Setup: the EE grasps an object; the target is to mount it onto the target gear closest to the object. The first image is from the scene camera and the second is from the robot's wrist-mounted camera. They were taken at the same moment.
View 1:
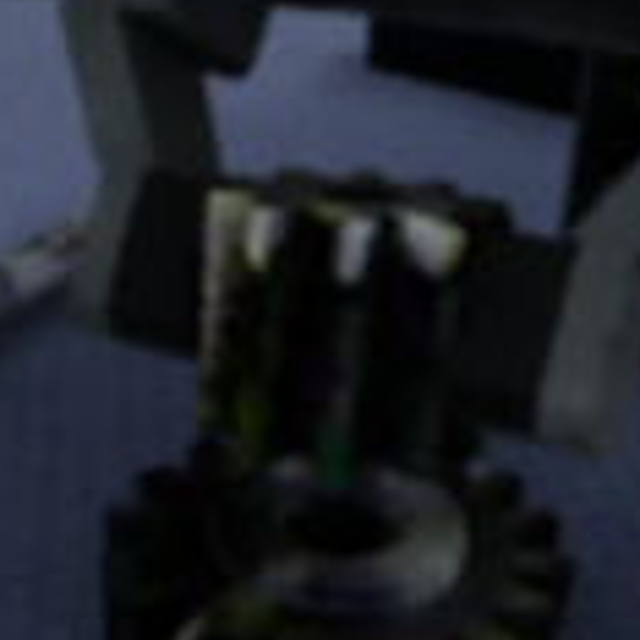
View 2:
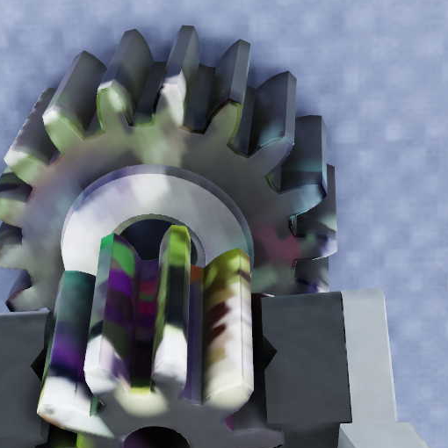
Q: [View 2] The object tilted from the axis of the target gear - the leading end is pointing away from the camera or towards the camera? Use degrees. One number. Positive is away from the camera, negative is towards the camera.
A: -7
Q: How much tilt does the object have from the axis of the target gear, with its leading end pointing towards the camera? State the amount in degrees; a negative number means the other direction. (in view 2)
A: 7
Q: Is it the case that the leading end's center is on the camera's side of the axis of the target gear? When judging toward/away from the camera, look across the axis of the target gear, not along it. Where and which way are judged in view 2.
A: No
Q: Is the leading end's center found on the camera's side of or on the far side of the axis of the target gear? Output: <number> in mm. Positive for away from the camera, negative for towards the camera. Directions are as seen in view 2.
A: 2.7
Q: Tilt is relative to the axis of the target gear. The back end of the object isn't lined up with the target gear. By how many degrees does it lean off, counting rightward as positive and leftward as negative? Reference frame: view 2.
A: +6°
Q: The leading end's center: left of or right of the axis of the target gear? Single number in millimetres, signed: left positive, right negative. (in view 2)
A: -3.0
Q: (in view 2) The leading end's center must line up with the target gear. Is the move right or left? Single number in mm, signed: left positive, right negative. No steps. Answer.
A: 3.0
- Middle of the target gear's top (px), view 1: [340, 518]
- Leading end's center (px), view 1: [342, 428]
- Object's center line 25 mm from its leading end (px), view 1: [363, 194]
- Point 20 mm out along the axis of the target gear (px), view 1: [354, 351]
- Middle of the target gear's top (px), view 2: [154, 259]
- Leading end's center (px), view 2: [164, 312]
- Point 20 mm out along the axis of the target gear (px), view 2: [134, 338]
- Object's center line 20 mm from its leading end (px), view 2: [157, 420]
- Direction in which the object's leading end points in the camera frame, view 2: [0.08, -0.66, 0.75]
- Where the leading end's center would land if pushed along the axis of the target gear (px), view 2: [171, 280]
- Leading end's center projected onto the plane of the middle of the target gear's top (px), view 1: [337, 497]
